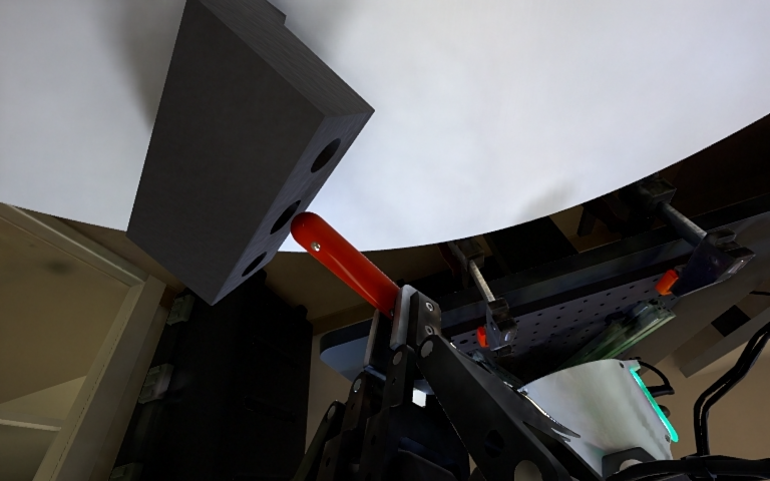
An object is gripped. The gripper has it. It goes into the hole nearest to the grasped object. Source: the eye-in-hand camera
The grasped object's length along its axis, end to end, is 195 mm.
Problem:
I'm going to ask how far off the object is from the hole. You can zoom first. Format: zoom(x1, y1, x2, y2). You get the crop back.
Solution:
zoom(220, 160, 380, 320)
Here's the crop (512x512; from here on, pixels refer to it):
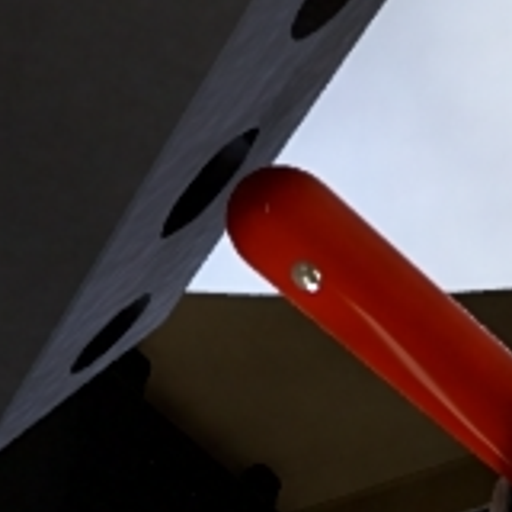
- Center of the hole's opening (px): (210, 183)
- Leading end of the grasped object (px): (238, 183)
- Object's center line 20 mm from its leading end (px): (337, 268)
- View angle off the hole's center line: 78°
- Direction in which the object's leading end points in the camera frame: [-0.75, -0.66, -0.09]
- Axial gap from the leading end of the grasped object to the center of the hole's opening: 3 mm
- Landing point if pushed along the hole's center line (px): (225, 171)
